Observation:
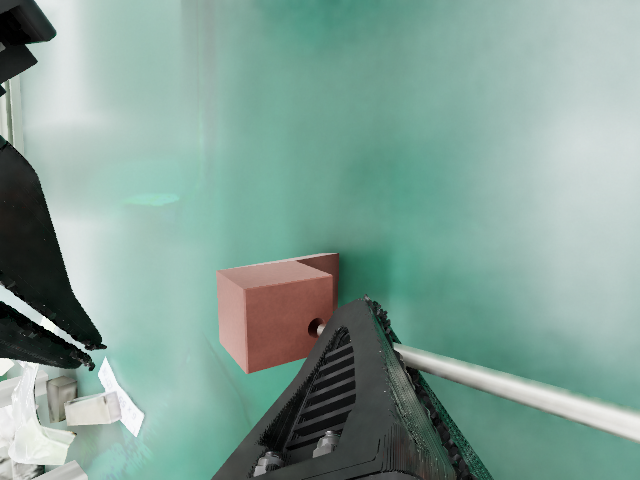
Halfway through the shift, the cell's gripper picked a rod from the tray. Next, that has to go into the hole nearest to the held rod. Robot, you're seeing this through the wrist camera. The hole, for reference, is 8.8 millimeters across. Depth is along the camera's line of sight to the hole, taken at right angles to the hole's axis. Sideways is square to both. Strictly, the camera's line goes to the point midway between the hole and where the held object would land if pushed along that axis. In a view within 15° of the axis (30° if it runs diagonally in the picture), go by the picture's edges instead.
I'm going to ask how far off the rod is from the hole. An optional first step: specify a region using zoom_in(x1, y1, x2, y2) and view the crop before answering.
zoom_in(280, 300, 380, 400)
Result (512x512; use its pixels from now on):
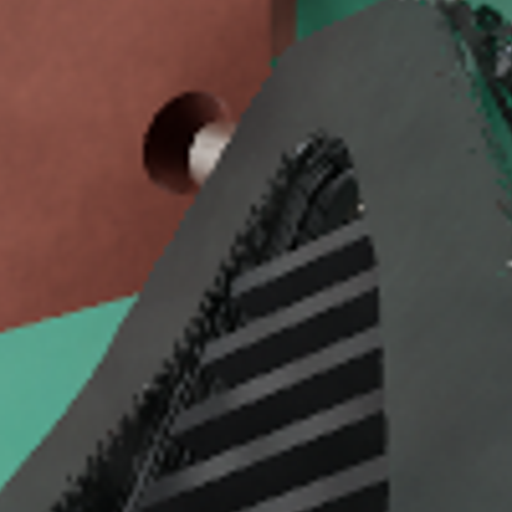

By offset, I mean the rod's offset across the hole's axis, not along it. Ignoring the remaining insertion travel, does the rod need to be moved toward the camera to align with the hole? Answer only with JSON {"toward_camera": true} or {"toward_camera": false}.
{"toward_camera": true}

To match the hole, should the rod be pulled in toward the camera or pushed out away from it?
Pulled in

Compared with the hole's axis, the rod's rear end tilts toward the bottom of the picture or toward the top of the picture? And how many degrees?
Can't tell exactly from this view: probably between 19 deg up and 9 deg down. I'd look again from closer, or from another side.
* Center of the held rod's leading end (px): (216, 155)
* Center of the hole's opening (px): (189, 142)
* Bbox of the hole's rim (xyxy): [142, 90, 234, 194]
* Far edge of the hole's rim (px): (225, 165)
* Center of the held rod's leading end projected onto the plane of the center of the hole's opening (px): (206, 148)
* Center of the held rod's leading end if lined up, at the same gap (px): (199, 149)
